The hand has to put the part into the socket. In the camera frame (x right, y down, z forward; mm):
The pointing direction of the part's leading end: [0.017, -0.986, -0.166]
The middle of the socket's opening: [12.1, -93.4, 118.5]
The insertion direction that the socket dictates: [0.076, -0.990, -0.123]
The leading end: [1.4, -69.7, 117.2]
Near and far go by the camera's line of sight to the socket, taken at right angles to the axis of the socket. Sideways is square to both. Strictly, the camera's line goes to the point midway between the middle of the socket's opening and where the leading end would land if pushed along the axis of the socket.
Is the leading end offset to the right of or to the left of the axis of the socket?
left
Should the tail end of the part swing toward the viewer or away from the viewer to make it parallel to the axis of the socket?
toward
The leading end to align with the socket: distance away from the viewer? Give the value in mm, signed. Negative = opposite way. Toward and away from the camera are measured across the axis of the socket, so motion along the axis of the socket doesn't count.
4.4
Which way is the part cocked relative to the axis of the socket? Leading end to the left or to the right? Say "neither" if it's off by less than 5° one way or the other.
neither
